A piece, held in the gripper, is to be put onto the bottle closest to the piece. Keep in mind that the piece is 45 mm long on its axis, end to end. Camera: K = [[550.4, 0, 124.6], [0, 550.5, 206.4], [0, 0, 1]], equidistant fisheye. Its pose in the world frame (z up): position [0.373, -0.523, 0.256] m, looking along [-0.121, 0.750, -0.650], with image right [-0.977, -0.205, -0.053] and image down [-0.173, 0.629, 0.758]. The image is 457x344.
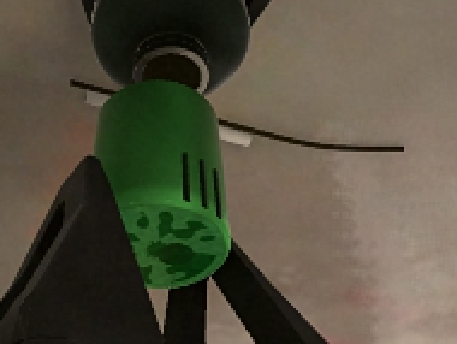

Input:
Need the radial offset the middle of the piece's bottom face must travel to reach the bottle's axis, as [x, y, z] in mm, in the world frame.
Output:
[-4.8, 0.7, 0.0]
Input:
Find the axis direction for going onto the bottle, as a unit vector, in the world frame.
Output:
[0.00, 0.00, -1.00]
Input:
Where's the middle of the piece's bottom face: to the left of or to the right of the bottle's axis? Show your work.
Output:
Leading end at (157, 128), bottle at (171, 79)
Gap along the axis ≈ 27.6 mm
Pushed straight on, it lands at (158, 75)
Its miss has a component of 13.2 px to the left
Scale that way ≈ 2.96 px/mm
Offset = 13.2 / 2.96 = 4.5 mm
=> left
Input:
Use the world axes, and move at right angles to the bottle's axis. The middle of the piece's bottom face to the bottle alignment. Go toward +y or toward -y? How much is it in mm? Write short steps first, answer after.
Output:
Move to the right ≈ 4.5 mm, along [-0.97, -0.25, 0.00]
Move away from the viewer ≈ 1.9 mm, along [-0.25, 0.97, 0.00]
y: 4.5 × -0.25 + 1.9 × 0.97 = 0.7 mm
=> +y, 0.7 mm
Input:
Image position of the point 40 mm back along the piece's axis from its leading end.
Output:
(156, 234)
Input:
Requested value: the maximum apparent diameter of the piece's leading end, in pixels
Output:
122 px
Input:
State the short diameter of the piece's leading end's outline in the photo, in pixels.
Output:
92 px
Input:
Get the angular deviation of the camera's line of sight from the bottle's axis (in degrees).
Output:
36°
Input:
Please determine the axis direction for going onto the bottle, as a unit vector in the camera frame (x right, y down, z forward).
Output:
[0.05, -0.76, 0.65]
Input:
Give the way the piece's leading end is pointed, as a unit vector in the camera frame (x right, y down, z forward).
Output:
[0.05, -0.76, 0.65]
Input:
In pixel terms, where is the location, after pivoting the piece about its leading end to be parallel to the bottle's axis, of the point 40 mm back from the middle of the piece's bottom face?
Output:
(155, 234)
